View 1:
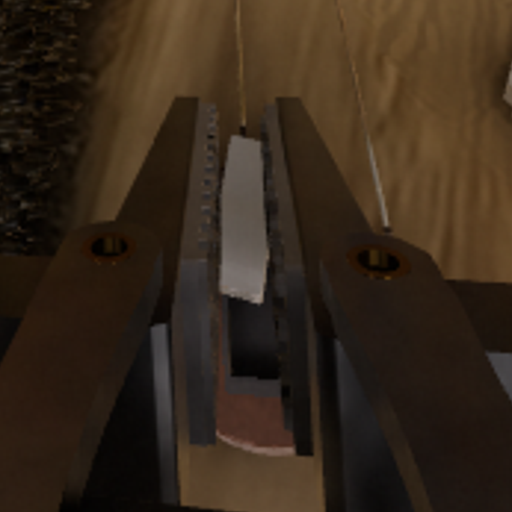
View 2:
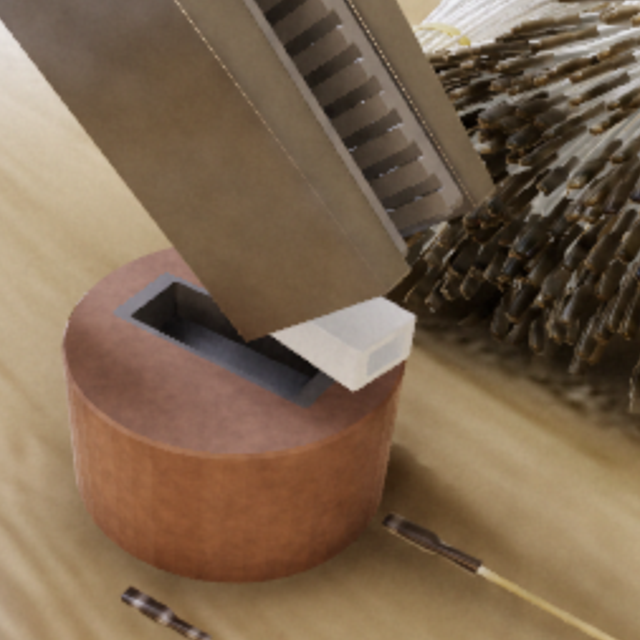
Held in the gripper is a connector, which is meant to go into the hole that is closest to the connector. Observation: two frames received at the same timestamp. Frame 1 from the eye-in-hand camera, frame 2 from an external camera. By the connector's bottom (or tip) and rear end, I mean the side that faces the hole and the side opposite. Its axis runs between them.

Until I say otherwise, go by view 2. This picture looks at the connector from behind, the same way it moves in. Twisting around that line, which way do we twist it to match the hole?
Counterclockwise.
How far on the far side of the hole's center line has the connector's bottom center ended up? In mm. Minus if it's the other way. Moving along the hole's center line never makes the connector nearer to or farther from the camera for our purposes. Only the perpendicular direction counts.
-5.0
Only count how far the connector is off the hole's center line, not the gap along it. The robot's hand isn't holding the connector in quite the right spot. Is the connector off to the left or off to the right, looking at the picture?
It's off to the right.
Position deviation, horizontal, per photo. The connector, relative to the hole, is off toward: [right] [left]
Right
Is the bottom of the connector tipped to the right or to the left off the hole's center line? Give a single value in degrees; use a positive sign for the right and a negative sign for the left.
+1
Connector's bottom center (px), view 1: (246, 220)
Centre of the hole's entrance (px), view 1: (254, 289)
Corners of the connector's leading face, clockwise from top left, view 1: (232, 145), (281, 157), (262, 305), (207, 288)
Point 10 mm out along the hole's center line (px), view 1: (252, 277)
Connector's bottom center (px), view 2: (301, 322)
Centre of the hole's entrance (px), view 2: (230, 334)
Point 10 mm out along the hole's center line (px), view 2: (231, 275)
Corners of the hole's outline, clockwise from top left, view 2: (128, 316), (175, 280), (338, 353), (293, 396)
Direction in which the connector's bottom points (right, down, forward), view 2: [0.10, 0.73, 0.68]
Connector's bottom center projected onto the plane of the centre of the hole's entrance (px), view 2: (298, 361)
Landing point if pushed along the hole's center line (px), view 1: (247, 229)
